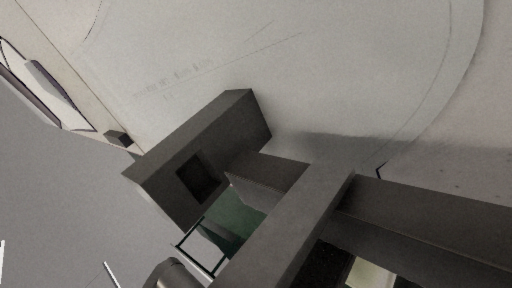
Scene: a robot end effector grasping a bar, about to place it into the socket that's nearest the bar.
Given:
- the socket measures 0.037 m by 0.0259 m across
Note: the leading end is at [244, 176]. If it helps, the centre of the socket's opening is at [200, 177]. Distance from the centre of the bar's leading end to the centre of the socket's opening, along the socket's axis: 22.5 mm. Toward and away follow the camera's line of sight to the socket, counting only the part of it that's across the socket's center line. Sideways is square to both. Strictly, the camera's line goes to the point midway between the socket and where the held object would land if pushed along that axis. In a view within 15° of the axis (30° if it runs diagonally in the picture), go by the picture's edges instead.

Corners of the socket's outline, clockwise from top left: [174, 172], [200, 148], [222, 181], [200, 205]
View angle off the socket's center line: 36.2 degrees
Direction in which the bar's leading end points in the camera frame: [-0.70, -0.13, 0.71]
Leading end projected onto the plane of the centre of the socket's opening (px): [225, 171]
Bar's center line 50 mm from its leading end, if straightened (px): [298, 193]
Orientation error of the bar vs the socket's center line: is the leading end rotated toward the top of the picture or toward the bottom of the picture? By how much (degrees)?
Up, 1.4 degrees
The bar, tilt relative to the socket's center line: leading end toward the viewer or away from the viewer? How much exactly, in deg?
Away, 1.4 degrees
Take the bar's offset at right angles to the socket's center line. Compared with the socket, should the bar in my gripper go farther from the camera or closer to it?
It should go closer to the camera.
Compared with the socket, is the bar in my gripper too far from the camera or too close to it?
It's too far from the camera.
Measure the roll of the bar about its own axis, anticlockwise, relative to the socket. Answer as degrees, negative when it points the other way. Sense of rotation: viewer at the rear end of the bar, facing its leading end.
-0.5
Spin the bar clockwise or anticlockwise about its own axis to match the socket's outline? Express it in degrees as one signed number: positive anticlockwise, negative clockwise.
0.5
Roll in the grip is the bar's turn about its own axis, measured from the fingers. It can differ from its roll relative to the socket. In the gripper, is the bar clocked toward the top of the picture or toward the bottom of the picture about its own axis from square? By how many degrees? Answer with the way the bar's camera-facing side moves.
Down, 1.3 degrees
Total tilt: 2.0 degrees
